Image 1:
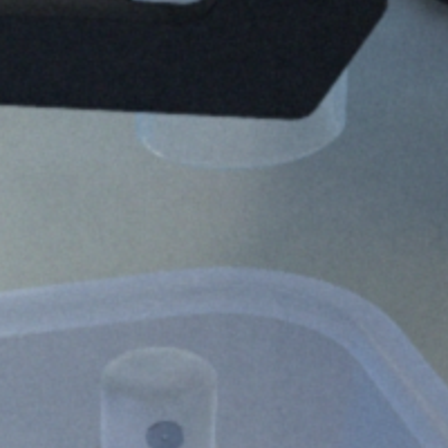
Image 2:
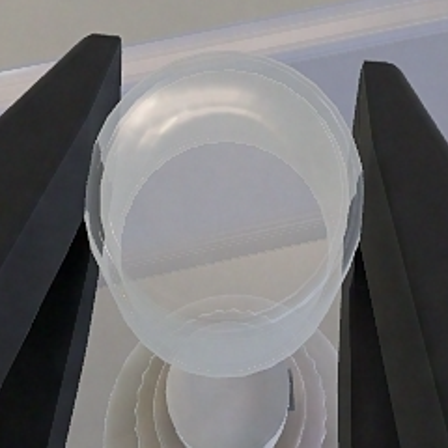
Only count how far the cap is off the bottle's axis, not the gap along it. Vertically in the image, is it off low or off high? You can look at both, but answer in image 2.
High
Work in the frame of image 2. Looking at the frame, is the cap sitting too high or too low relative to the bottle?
Too high
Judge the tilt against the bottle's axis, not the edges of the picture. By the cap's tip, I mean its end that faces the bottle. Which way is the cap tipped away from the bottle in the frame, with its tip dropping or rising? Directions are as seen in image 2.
rising
